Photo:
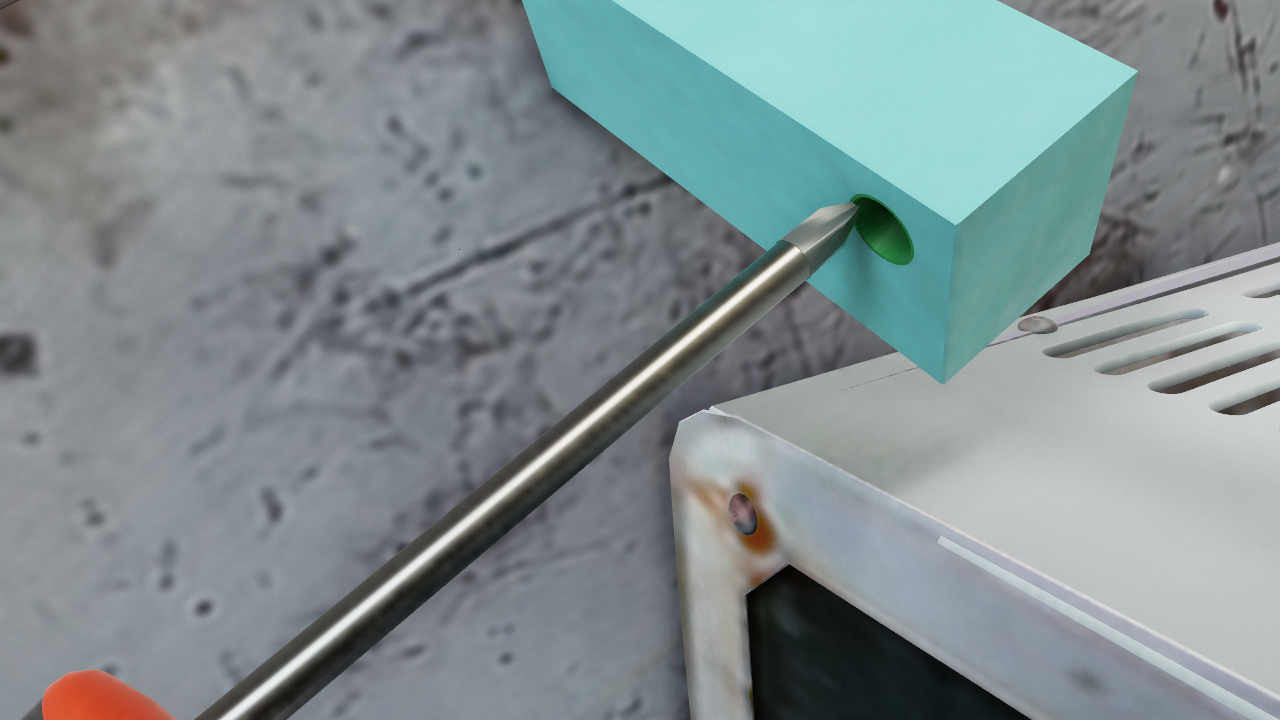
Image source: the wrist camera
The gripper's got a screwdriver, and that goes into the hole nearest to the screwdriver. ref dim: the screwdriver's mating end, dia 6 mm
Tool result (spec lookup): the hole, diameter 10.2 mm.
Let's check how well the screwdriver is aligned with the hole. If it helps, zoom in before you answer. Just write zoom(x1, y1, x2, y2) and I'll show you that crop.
zoom(690, 70, 970, 350)
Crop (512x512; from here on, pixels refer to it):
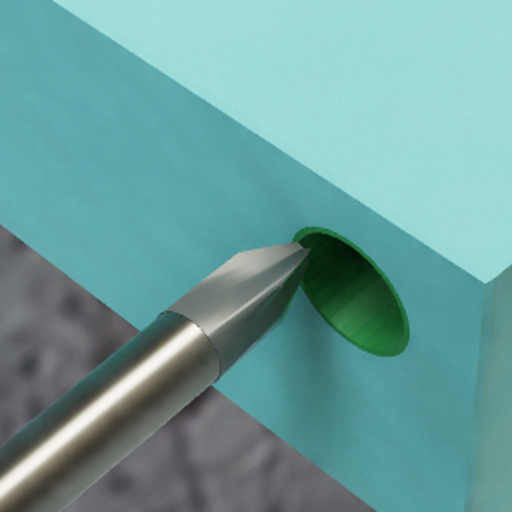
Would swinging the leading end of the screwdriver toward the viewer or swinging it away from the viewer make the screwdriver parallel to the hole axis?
toward
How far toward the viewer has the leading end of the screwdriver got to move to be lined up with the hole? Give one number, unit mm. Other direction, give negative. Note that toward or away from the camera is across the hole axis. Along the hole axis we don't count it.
0.1
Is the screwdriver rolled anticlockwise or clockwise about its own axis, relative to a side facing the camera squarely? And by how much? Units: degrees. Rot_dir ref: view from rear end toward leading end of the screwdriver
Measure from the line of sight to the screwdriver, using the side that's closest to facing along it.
31° anticlockwise
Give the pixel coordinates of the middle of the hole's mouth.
(348, 292)
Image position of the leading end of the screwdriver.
(303, 252)
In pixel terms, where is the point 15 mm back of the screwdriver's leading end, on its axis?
(157, 373)
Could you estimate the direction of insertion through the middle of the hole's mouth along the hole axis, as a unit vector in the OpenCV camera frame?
[0.76, -0.61, 0.23]
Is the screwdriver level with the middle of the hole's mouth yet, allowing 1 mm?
yes
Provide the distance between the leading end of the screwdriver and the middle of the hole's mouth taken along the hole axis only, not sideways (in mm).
0.6
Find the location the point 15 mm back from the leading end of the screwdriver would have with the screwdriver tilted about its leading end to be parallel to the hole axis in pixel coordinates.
(147, 379)
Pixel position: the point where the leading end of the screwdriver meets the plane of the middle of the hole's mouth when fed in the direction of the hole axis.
(309, 246)
